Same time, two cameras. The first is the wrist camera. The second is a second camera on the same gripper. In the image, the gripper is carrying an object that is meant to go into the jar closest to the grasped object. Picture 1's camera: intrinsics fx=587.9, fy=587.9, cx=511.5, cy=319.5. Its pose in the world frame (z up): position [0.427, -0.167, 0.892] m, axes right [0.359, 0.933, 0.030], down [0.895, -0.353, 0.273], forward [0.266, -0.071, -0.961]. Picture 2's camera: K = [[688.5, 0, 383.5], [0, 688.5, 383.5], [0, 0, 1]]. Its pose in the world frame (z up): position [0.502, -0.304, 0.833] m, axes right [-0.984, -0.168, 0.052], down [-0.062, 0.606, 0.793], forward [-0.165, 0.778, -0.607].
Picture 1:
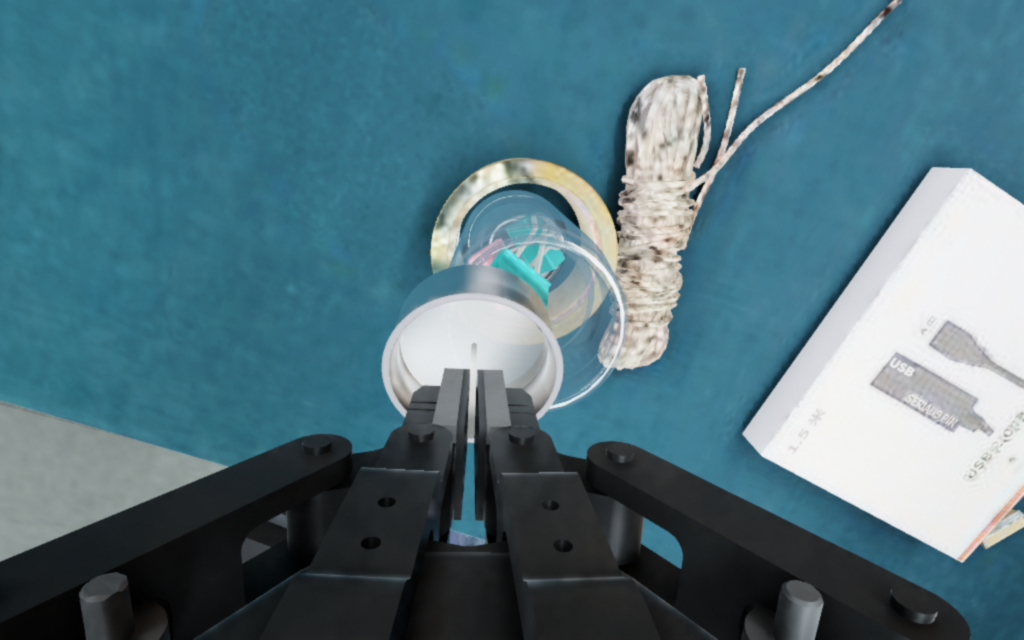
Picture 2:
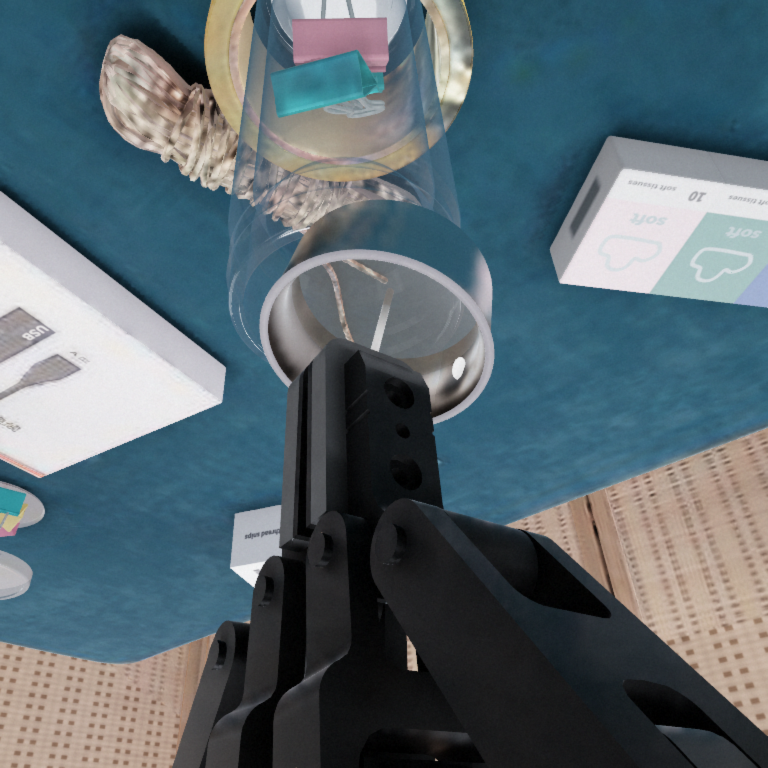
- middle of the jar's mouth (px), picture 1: (535, 327)
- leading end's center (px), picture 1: (474, 333)
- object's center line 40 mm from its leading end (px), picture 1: (471, 416)
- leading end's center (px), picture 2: (390, 289)
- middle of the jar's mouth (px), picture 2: (347, 313)
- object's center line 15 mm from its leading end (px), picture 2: (379, 330)
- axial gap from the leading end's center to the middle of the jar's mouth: 8.2 mm
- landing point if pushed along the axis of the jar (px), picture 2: (388, 265)
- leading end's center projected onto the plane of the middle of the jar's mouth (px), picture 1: (475, 326)
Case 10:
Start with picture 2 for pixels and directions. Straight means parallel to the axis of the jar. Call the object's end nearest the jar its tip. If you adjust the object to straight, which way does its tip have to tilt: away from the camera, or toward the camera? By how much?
Toward the camera, 7 degrees
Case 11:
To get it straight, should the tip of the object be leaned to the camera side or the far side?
Lean it 7° to the camera side.
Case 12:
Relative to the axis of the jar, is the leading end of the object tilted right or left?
right
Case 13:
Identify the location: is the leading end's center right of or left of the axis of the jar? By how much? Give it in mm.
right, 10.9 mm
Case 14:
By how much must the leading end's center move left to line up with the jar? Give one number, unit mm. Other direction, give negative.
10.9
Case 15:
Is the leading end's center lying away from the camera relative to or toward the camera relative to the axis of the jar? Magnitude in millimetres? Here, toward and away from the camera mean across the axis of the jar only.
toward, 16.1 mm
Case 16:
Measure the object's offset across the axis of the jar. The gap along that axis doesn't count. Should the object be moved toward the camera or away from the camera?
away from the camera
